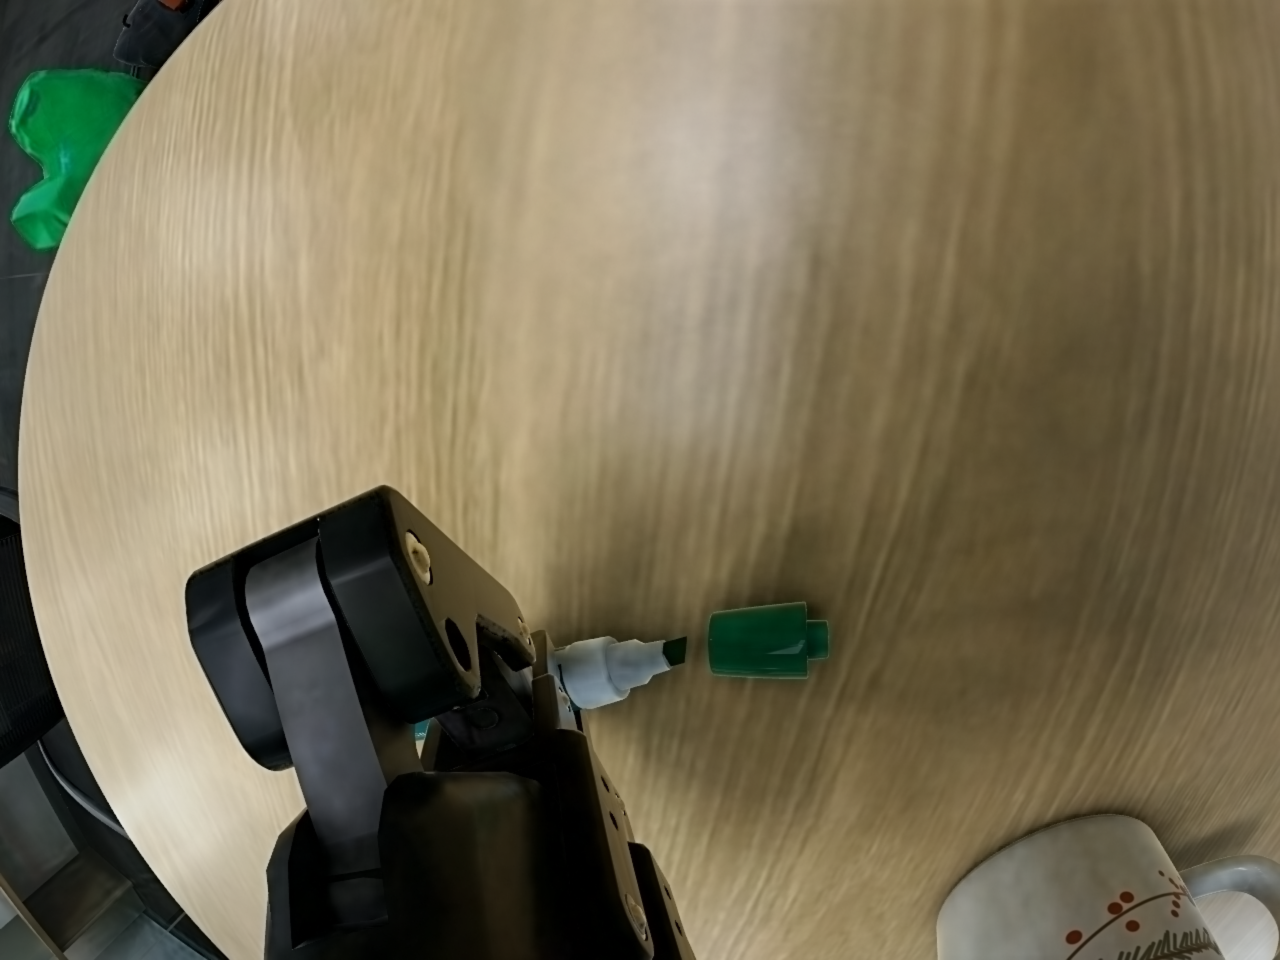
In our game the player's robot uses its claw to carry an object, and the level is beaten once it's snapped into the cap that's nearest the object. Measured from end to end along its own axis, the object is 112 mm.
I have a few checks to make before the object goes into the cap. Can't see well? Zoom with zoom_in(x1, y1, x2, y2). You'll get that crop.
zoom_in(580, 540, 770, 730)
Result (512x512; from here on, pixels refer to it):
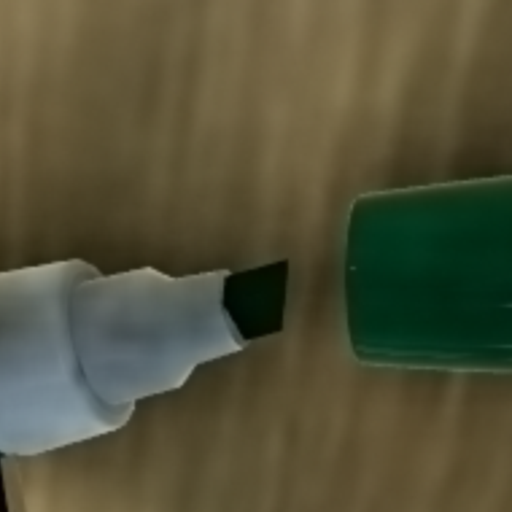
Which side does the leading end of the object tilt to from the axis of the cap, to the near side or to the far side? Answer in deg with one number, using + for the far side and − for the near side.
-5
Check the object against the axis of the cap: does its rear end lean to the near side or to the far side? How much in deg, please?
far side, 5°
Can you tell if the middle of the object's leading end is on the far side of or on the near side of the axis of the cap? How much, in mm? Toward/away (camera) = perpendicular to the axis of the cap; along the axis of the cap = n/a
near side, 8.6 mm
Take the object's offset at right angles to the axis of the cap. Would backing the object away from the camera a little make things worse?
No
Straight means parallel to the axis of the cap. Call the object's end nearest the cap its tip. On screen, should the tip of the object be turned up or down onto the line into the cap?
down
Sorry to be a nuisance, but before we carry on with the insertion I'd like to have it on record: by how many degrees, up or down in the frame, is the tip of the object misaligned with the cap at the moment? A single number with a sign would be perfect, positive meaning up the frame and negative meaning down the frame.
+14°
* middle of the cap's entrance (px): (358, 279)
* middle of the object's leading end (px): (293, 284)
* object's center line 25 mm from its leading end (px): (39, 349)
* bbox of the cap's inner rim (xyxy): [346, 205, 369, 352]
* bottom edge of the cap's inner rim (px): (359, 353)
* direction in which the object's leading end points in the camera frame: [0.91, -0.32, -0.27]
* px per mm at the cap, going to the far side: 1.7
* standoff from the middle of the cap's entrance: 4.3 mm
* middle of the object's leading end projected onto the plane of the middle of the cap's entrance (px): (343, 283)
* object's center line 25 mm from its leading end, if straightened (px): (21, 285)
